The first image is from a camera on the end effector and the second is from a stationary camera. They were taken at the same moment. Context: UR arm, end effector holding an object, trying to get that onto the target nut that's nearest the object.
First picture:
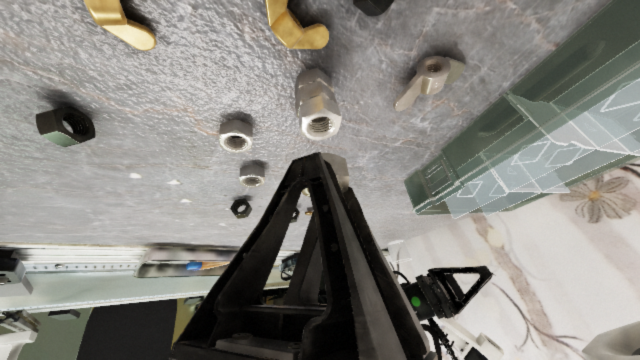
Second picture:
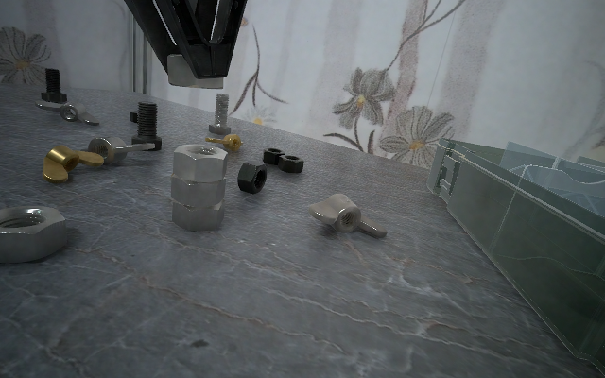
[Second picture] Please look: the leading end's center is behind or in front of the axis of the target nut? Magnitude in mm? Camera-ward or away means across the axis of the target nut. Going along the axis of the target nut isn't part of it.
behind, 1.9 mm
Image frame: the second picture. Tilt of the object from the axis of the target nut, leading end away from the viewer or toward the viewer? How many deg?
toward, 2°
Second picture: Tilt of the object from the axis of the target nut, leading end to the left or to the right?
right
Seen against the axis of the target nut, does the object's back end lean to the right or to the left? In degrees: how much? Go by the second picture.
left, 5°
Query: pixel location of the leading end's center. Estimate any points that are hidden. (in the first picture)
[322, 166]
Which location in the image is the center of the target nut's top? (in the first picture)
[321, 127]
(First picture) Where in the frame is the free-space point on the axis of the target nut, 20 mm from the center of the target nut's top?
[327, 153]
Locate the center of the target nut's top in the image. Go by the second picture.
[202, 149]
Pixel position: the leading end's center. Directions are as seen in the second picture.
[197, 87]
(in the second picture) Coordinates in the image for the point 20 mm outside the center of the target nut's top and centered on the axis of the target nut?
[205, 109]
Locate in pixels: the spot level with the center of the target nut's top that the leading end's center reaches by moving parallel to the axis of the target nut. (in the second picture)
[193, 148]
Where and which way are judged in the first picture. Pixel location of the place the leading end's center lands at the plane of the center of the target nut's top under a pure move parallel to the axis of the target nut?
[313, 126]
